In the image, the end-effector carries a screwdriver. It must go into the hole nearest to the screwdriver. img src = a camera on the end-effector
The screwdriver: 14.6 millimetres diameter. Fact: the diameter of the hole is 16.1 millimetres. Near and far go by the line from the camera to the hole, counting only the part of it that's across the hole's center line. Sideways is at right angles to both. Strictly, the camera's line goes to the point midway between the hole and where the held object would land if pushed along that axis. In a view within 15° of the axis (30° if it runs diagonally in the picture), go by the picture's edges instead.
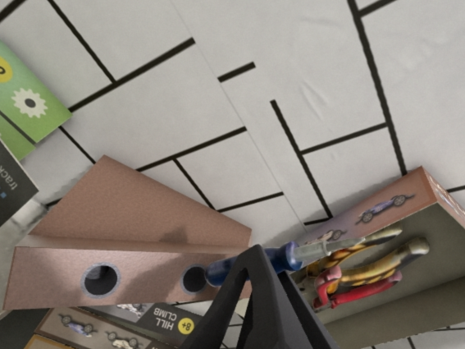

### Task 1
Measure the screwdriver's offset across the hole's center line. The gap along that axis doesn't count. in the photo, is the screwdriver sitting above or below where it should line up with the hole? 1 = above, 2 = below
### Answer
1
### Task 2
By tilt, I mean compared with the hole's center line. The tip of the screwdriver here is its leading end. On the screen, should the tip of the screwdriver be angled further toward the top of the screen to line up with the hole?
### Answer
Yes
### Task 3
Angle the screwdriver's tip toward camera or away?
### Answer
away
